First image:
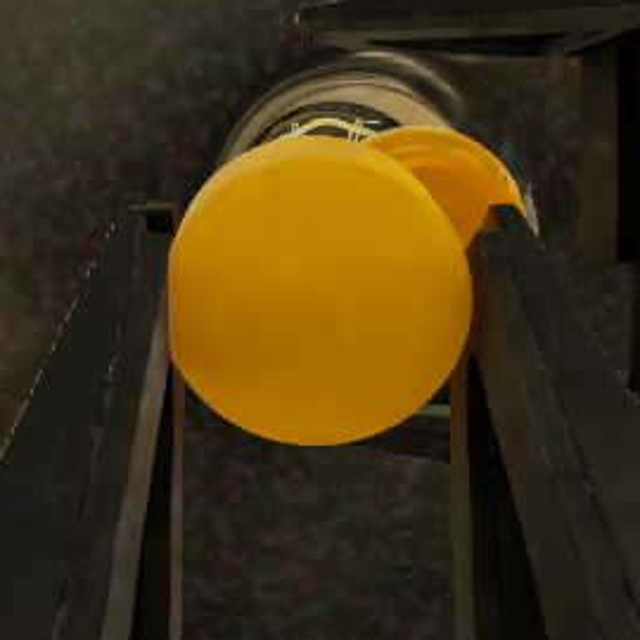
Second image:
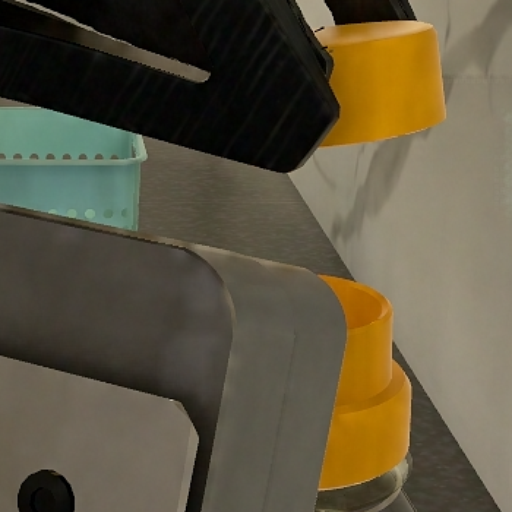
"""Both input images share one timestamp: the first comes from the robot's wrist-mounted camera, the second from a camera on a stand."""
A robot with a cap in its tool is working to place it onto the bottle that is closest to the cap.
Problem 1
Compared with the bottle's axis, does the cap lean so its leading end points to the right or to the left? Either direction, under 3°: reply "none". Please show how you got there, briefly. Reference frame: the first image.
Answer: Leading end at (313, 273)
10 mm back along its center line: (316, 302)
If it were straight, that would be at (316, 283)
The difference has a component of 0.1 px to the right
At about 10.84 px/mm, that's 0.1 / 10.84 = 0.0 mm
Its tail end leans asin(0.0 / 10) = 0° that way
Final answer: none
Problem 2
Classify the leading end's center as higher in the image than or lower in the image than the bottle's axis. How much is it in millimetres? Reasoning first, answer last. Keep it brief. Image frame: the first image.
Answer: Leading end at (313, 273), bottle at (433, 241)
Gap along the axis ≈ 19.9 mm
Pushed straight on, it lands at (308, 258)
Its miss has a component of 15.8 px toward the bottom of the picture
Scale that way ≈ 7.8 px/mm
Offset = 15.8 / 7.8 = 2.0 mm
Final answer: lower, 2.0 mm
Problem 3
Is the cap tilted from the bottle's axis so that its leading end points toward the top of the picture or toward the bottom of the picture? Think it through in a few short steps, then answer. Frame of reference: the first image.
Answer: Leading end at (313, 273)
10 mm back along its center line: (316, 302)
If it were straight, that would be at (316, 283)
The difference has a component of 19.5 px toward the bottom of the picture
At about 10.59 px/mm, that's 19.5 / 10.59 = 1.8 mm
Its tail end leans asin(1.8 / 10) = 10° that way, so its leading end points toward the top of the picture
Final answer: up
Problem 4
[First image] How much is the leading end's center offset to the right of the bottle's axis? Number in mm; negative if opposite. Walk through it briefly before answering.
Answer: Leading end at (313, 273), bottle at (433, 241)
Gap along the axis ≈ 19.9 mm
Pushed straight on, it lands at (308, 258)
Its miss has a component of 124.8 px to the left
Scale that way ≈ 7.88 px/mm
Offset = 124.8 / 7.88 = 15.8 mm
Final answer: -15.8
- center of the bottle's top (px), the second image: (300, 301)
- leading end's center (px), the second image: (341, 129)
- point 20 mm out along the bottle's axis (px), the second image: (306, 154)
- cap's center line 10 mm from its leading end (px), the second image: (333, 55)
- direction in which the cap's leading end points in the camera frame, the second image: [0.11, 0.93, 0.35]
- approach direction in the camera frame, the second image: [-0.06, 0.91, 0.42]
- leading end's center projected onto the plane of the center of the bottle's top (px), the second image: (335, 267)
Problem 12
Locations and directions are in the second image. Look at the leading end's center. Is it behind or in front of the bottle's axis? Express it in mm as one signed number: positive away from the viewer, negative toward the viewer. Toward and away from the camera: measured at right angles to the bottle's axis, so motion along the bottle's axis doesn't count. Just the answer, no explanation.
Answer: 15.3
